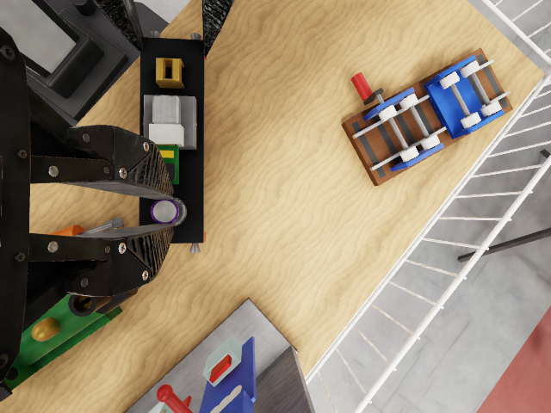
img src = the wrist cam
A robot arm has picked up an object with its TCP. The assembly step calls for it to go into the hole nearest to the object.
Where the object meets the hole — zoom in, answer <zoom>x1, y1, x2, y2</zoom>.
<zoom>120, 170, 220, 270</zoom>
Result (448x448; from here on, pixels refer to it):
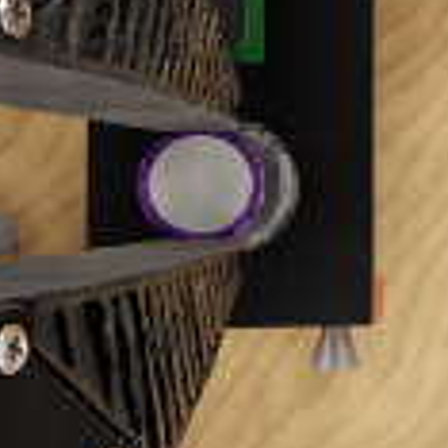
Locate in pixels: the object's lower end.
x=204, y=184
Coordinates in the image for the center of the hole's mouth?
x=220, y=186
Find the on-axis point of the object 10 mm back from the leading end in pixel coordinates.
x=200, y=184
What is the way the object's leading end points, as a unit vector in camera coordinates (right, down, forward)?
[-0.30, 0.03, 0.95]
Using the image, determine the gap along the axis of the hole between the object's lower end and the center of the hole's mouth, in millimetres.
10.5 mm
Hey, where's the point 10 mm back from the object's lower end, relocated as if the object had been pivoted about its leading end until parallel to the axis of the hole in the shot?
x=185, y=184
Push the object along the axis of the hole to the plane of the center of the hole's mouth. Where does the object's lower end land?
x=223, y=184
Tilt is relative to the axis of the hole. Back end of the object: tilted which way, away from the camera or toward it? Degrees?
Toward the camera, 13°
